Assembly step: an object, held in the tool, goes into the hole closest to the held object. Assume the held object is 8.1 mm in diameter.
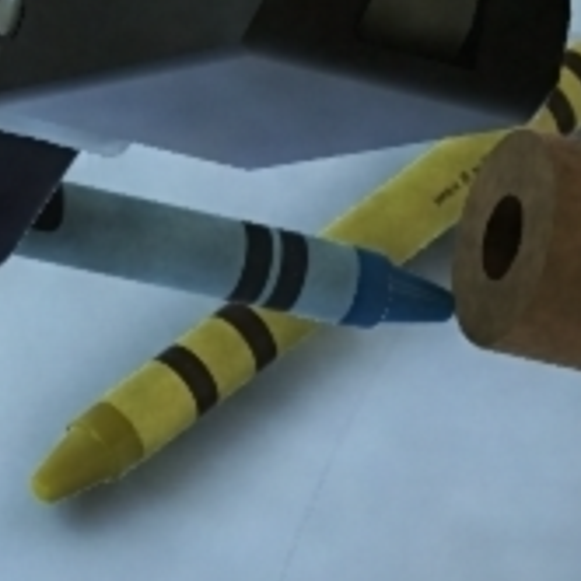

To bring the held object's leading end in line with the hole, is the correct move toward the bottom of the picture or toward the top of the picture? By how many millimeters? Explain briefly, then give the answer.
Leading end at (453, 308), hole at (502, 237)
Gap along the axis ≈ 2.8 mm
Pushed straight in, it lands at (478, 313)
Its miss has a component of 80.0 px toward the bottom of the picture
Scale that way ≈ 10.07 px/mm
Offset = 80.0 / 10.07 = 7.9 mm
Answer: up, 7.9 mm
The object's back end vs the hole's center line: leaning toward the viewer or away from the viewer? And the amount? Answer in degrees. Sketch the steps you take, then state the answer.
If it were straight, the object would be seen about 66° from end-on
It's seen about 65° from end-on
Its back end leans 66 - 65 = 1° toward the viewer, so its leading end points away from the viewer
Answer: toward, 1°
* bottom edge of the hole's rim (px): (492, 280)
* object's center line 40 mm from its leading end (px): (86, 228)
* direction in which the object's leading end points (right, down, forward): [0.90, 0.20, 0.40]
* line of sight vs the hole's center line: 65°
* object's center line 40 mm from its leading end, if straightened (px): (86, 225)
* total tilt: 1°
